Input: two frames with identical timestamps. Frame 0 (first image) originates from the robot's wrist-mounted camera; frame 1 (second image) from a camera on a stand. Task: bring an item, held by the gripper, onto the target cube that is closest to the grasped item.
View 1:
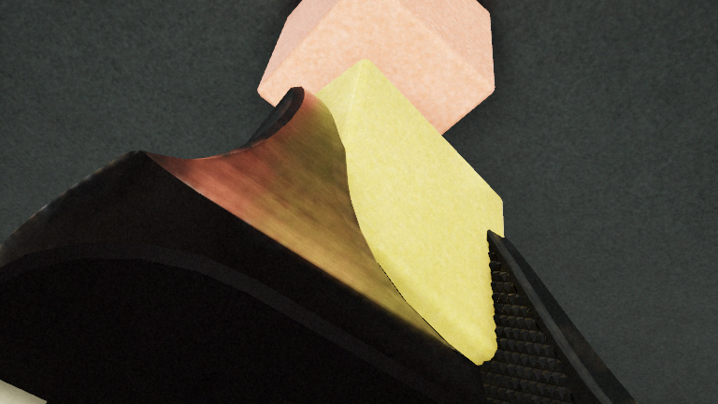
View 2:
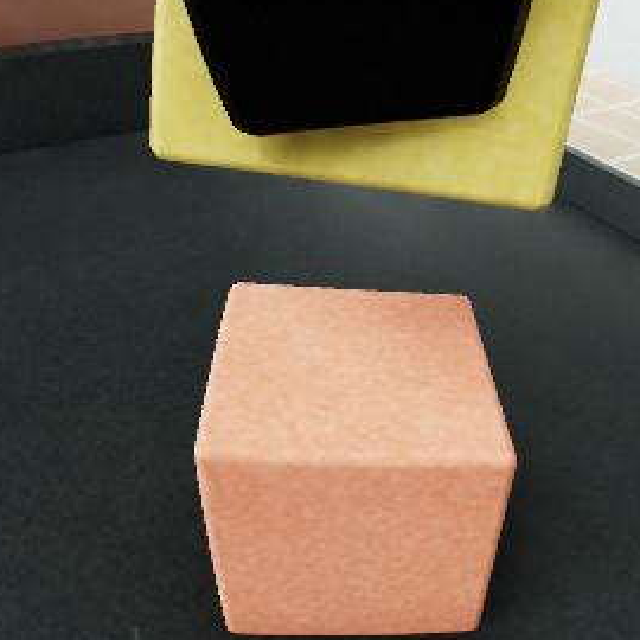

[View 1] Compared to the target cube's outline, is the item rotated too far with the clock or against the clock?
with
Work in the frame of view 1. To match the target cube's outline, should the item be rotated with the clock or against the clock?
against
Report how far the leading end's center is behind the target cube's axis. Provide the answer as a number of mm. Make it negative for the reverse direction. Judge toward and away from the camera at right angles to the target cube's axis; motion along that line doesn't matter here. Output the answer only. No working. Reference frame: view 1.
-0.3
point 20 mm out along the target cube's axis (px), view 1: x=361, y=151
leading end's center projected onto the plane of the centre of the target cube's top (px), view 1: x=375, y=92
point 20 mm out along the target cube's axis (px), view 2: x=364, y=207
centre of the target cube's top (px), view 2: x=353, y=358
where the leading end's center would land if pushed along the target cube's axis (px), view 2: x=348, y=356
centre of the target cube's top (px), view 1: x=372, y=93
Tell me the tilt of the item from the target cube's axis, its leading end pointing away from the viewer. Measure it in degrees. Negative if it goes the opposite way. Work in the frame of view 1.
-1
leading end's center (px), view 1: x=359, y=181
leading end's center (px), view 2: x=367, y=125
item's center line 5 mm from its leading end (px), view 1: x=355, y=200
